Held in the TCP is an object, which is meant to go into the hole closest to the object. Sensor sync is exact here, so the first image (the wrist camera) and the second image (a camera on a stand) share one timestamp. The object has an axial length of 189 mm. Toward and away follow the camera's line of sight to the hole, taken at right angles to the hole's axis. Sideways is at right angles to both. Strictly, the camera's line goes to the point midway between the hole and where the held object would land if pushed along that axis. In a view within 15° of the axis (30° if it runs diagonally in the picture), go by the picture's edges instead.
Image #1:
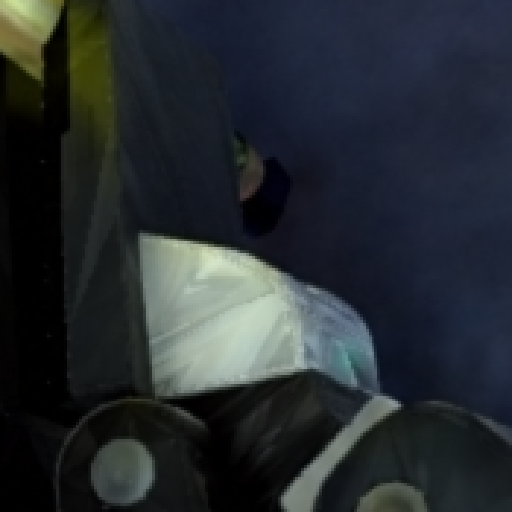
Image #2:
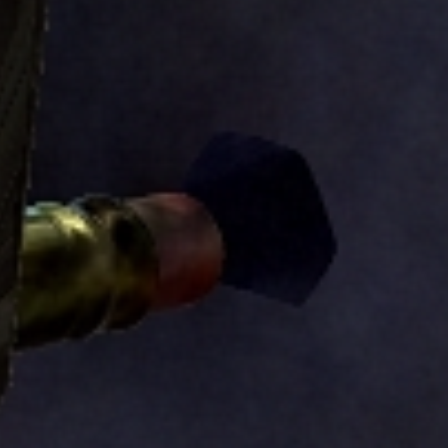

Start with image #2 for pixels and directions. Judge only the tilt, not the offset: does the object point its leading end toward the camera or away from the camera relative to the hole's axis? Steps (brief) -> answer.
If it were straight, the object would be seen about 41° from end-on
It's seen about 48° from end-on
Its back end leans 48 - 41 = 7° away from the camera, so its leading end points toward the camera
So: toward
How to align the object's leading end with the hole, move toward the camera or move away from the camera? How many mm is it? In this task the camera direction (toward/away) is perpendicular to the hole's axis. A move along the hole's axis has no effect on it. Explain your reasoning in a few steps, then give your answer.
Image #2: leading end at [189, 247], hole at [254, 225]
Image #1: leading end at [240, 176], hole at [251, 197]
Let g be the gap along the axis, d the offset away from image #2's camera, and s the offset downward in image #2
s ≈ -0.3 mm
In image #2 it looks 3.5 mm out along the axis: 0.64 g + 0.77 d = 3.5
In image #1 it looks 2.1 mm out along the axis: 0.69 g - 0.17 d + 0.71 s = 2.1
Solving: g = 3.7 mm, d = 1.5 mm
So: toward, 1.5 mm
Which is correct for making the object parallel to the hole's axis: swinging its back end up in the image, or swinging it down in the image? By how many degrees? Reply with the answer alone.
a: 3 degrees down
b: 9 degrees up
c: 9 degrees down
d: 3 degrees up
c
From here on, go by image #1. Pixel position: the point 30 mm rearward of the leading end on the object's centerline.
[91, 65]
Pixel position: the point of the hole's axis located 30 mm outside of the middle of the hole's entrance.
[61, 90]
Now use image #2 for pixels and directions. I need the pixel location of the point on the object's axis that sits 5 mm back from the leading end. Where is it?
[116, 262]
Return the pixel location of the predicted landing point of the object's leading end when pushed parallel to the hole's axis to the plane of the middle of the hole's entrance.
[231, 229]
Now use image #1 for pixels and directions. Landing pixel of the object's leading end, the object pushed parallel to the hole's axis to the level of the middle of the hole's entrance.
[261, 188]
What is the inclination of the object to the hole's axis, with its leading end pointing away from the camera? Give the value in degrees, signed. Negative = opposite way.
10
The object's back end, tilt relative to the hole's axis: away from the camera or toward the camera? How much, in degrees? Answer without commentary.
toward, 10 degrees
